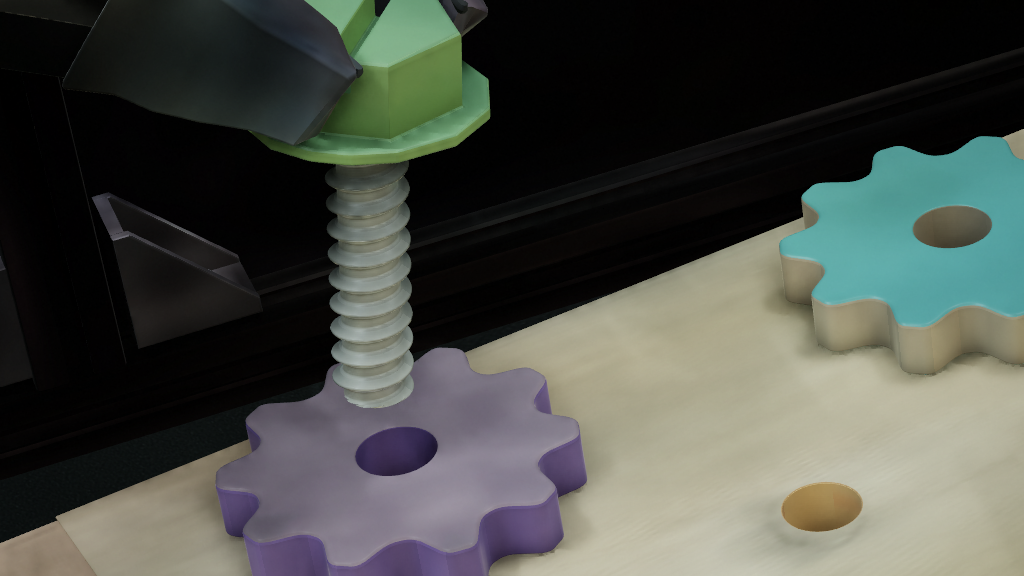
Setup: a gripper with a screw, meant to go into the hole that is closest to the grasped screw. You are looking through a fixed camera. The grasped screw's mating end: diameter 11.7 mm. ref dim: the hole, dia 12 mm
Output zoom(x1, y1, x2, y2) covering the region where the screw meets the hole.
zoom(120, 46, 650, 576)
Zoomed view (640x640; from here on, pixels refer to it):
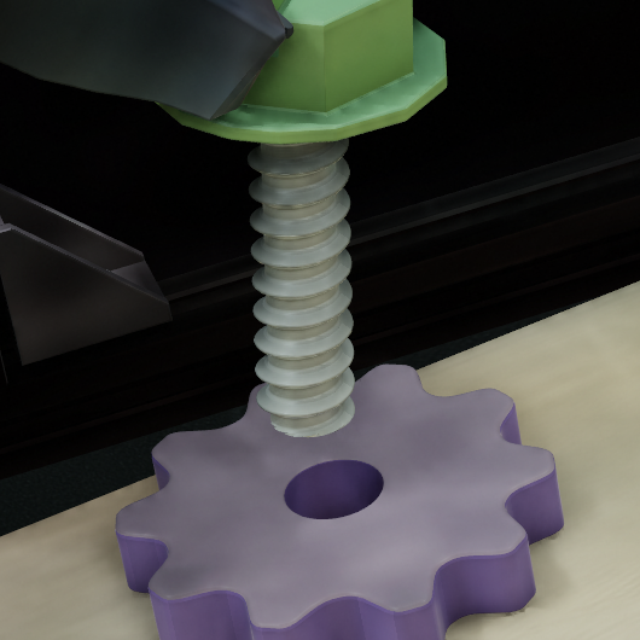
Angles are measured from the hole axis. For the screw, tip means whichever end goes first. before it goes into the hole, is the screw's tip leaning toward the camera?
yes
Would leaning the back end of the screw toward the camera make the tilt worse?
No
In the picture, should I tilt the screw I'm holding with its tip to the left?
No
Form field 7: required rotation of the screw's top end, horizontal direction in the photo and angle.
Left, 8.1°
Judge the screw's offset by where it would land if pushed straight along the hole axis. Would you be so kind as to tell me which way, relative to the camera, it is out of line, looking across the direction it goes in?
Away from the camera
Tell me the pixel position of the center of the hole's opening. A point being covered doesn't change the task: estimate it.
[333, 488]
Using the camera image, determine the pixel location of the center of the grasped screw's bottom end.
[310, 416]
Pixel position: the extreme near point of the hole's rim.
[339, 517]
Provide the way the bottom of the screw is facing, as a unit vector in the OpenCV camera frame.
[0.01, 0.87, 0.49]
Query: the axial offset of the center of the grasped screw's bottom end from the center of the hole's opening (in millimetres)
10
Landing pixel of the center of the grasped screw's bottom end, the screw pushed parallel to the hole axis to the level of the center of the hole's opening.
[324, 484]
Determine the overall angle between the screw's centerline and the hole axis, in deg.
8.5
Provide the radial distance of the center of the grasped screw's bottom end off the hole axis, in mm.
2
